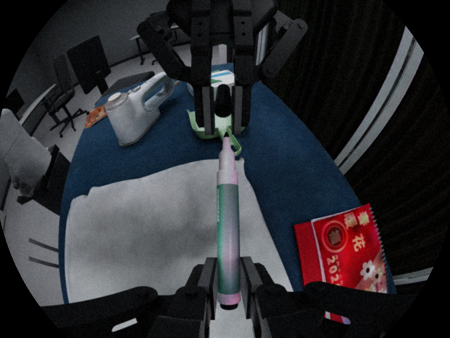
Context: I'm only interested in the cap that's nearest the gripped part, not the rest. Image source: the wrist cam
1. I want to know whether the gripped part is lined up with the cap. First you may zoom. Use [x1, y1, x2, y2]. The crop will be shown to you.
[170, 70, 270, 170]
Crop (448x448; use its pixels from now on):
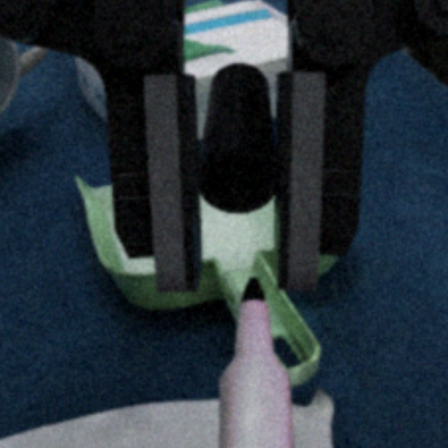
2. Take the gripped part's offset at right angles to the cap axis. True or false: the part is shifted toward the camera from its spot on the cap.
False
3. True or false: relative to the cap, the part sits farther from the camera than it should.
True
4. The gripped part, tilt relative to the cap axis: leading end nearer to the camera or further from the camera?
nearer
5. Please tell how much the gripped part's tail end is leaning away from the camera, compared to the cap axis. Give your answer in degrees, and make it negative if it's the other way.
14
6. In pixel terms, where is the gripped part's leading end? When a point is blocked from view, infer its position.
(253, 279)
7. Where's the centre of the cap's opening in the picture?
(237, 182)
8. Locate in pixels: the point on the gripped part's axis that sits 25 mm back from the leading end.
(255, 408)
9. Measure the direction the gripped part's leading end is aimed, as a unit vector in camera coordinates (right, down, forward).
[-0.01, -0.93, 0.35]
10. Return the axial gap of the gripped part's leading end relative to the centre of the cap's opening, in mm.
22.4 mm
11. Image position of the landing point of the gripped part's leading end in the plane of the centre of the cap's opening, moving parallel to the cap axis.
(252, 206)
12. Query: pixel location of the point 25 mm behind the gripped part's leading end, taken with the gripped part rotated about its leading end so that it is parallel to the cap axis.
(254, 387)
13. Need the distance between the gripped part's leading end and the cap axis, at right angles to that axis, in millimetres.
6.4 mm
